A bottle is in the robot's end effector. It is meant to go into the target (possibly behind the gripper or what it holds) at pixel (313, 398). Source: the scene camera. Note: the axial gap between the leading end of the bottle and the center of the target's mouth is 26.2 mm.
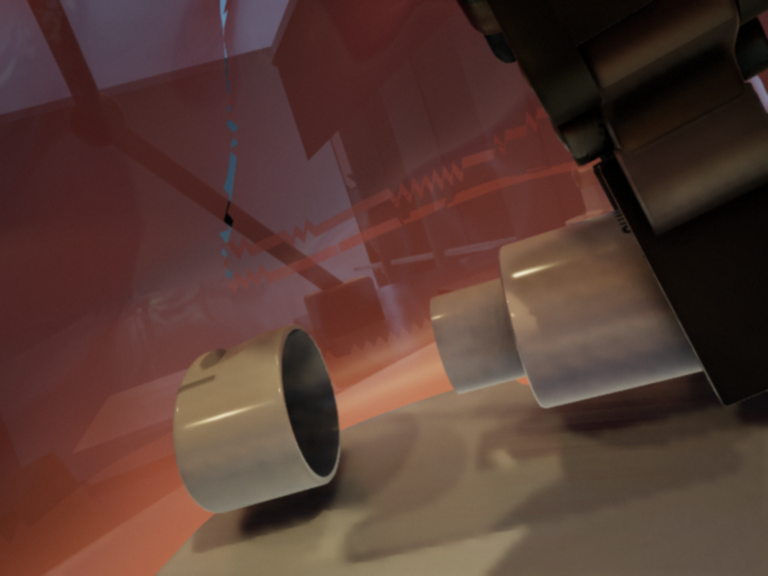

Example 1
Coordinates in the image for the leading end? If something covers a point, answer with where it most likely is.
[446, 345]

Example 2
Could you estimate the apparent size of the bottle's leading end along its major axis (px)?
100

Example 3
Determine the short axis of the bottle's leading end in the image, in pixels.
18

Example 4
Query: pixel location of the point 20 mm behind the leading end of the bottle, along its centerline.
[555, 314]

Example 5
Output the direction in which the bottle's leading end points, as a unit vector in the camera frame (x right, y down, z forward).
[-0.93, 0.28, 0.23]

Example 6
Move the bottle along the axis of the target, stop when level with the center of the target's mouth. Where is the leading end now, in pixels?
[309, 387]

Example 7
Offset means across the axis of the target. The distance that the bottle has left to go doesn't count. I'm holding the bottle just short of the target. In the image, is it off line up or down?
up

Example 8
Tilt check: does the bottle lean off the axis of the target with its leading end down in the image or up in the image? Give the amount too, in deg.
2° up

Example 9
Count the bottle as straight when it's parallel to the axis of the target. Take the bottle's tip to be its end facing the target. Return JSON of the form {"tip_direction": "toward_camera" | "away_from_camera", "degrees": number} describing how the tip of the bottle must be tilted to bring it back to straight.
{"tip_direction": "toward_camera", "degrees": 9}

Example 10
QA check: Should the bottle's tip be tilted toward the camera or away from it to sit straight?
The tip should be tilted 9° toward the camera.
